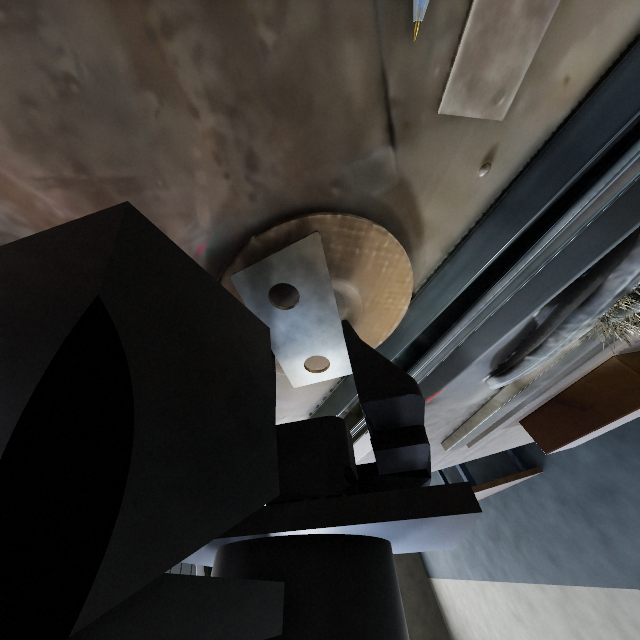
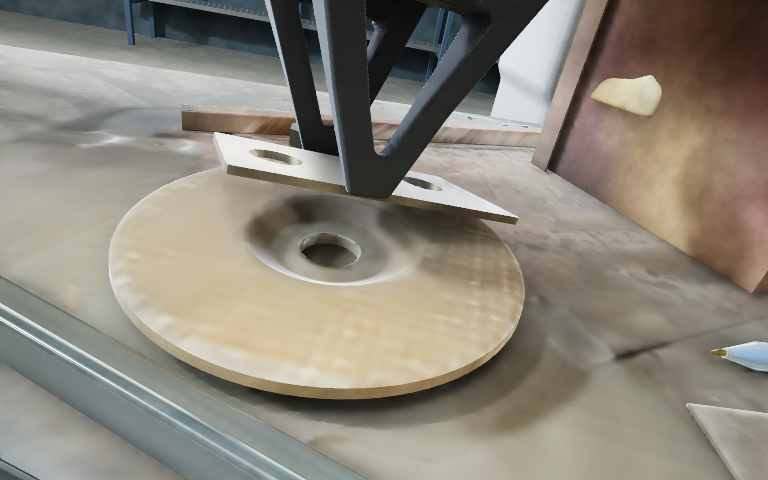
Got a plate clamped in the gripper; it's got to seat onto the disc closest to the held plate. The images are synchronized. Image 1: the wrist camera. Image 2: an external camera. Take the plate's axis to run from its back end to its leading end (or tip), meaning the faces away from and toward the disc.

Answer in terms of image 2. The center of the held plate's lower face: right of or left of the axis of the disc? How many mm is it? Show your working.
Leading end at [365, 182], disc at [333, 233]
Gap along the axis ≈ 15.6 mm
Pushed straight on, it lands at [359, 217]
Its miss has a component of 23.3 px right
Scale that way ≈ 2.6 px/mm
Offset = 23.3 / 2.6 = 9.0 mm
=> Right, 9.0 mm
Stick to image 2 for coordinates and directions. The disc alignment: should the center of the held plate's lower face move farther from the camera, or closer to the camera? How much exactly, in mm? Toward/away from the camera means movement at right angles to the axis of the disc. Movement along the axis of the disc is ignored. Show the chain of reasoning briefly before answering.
Image 2: leading end at [365, 182], disc at [333, 233]
Image 1: leading end at [303, 325], disc at [320, 317]
Let g be the gap along the axis, d the offset away from image 2's camera, and s the offset to the right in image 2
s ≈ 9.0 mm
In image 2 it looks 20.9 mm out along the axis: 0.87 g + 0.49 d - 0.01 s = 20.9
In image 1 it looks -11.9 mm across the axis (right is positive): -0.96 d + 0.29 s = -11.9
Solving: g = 15.6 mm, d = 15.1 mm
=> Closer, 15.1 mm
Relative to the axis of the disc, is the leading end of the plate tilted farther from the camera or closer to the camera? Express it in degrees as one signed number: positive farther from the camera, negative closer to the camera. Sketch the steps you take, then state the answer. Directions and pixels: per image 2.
Leading end at [365, 182]
10 mm back along its center line: [372, 157]
If it were straight, that would be at [369, 157]
The difference has a component of 1.7 px farther from the camera
At about 0.92 px/mm, that's 1.7 / 0.92 = 1.8 mm
Its back end leans asin(1.8 / 10) = 10° that way, so its leading end points closer to the camera
=> -10
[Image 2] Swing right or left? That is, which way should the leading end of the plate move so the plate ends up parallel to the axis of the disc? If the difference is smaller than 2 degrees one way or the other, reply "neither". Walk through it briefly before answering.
Leading end at [365, 182]
10 mm back along its center line: [372, 157]
If it were straight, that would be at [369, 157]
The difference has a component of 2.5 px right
At about 2.66 px/mm, that's 2.5 / 2.66 = 0.9 mm
Its back end leans asin(0.9 / 10) = 5° that way, so its leading end points left
=> Right
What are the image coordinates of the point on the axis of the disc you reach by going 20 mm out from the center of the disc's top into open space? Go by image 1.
[326, 337]
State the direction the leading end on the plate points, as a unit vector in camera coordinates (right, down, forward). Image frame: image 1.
[-0.04, -0.61, 0.80]
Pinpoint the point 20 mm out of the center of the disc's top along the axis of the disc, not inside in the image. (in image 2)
[340, 183]
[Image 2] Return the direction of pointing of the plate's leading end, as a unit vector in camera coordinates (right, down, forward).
[-0.26, 0.91, 0.31]
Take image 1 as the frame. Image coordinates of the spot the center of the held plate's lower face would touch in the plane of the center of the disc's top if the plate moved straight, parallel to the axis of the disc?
[299, 310]
